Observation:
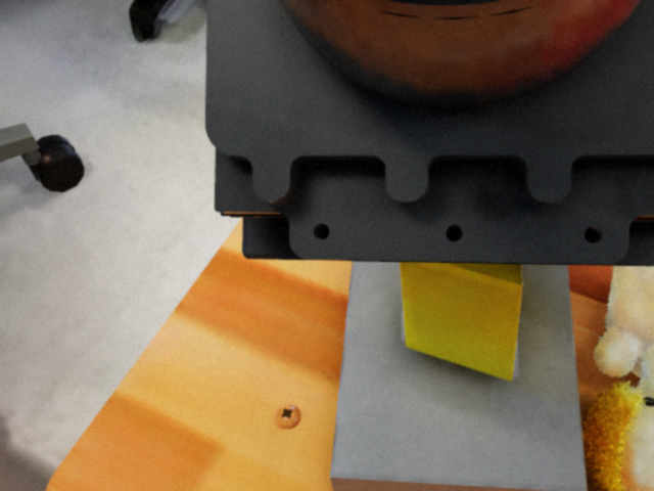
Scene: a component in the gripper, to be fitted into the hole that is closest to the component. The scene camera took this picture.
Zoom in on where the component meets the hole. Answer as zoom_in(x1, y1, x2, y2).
zoom_in(260, 151, 600, 491)
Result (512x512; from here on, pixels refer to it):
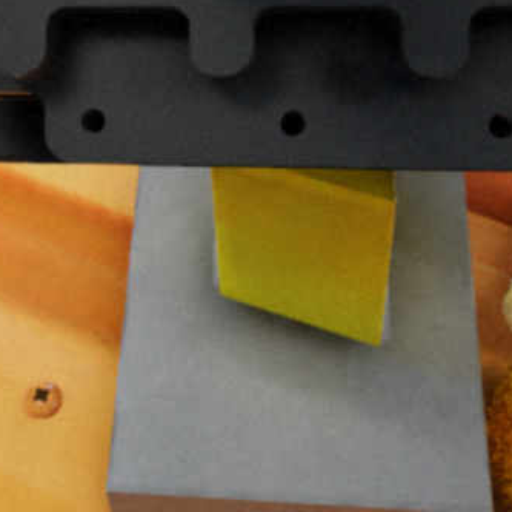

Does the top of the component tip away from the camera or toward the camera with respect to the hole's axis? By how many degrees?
away, 3°

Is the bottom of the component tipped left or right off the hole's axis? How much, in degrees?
right, 1°

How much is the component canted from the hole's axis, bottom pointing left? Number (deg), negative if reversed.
-1

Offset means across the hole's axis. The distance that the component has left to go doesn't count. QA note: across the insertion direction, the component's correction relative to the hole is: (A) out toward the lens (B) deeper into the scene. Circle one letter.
B
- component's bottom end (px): [299, 228]
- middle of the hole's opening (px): [300, 211]
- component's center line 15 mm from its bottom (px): [299, 176]
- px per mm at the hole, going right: 5.5
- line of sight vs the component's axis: 36°
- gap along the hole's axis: 2.5 mm
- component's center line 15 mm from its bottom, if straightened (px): [300, 180]
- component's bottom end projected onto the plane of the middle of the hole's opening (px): [298, 236]
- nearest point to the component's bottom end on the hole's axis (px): [300, 204]
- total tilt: 3°
